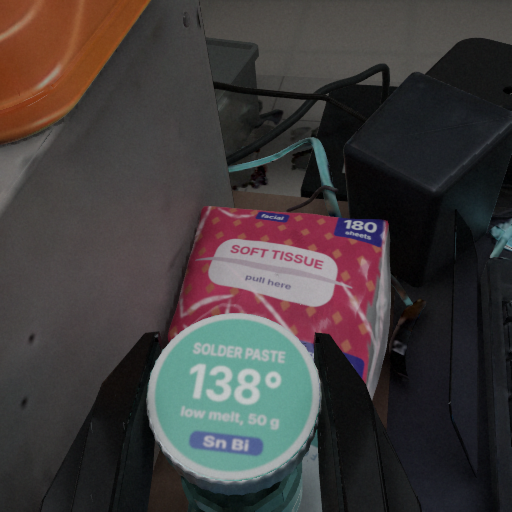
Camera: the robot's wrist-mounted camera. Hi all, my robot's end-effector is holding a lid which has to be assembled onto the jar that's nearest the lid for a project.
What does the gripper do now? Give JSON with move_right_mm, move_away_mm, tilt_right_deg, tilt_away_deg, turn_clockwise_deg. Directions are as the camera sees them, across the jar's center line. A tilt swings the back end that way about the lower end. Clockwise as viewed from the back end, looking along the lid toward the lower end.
{"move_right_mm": -2.8, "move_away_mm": 1.3, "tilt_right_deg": -3, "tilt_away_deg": 8, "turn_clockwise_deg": 0}
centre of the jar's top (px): (237, 450)
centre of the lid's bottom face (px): (236, 408)
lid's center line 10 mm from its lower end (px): (234, 392)
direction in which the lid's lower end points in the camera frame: [0.01, 0.56, 0.83]
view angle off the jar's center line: 22 degrees
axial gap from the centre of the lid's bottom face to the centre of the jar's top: 27.1 mm
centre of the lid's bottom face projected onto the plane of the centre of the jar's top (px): (248, 452)
